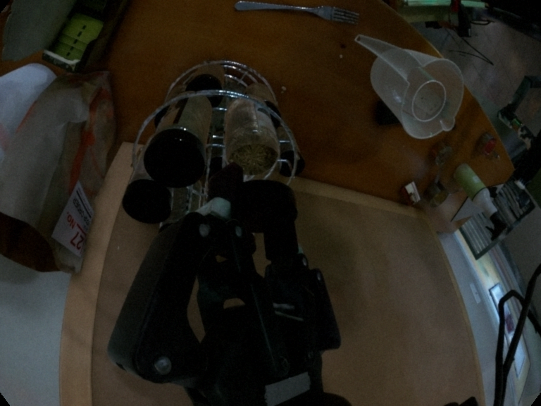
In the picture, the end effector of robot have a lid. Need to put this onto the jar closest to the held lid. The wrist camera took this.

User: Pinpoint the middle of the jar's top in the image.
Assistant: (252, 157)

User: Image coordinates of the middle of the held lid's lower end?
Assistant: (259, 200)

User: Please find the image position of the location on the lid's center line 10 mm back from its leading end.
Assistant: (259, 215)

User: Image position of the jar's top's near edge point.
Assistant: (250, 136)

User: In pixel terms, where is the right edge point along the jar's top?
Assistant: (277, 153)

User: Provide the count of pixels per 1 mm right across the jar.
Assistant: 1.3

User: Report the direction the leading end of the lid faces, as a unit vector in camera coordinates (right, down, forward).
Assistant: [-0.07, -0.87, 0.49]

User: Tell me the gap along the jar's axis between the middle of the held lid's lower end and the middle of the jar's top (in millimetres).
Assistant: 45 mm

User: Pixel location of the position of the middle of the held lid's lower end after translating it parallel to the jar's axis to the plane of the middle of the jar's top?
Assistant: (253, 156)

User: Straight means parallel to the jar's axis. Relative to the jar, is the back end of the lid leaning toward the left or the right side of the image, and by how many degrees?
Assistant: Toward the left side, 5 degrees

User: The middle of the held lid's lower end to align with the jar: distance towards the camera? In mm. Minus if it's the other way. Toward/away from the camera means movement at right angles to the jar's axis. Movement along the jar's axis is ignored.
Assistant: 0

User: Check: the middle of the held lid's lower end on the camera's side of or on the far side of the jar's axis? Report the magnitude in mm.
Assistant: 0 mm

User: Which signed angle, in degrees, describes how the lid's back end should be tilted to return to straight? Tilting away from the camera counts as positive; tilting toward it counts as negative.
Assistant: -11°

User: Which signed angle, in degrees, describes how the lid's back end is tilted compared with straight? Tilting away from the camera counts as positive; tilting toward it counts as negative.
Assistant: +11°
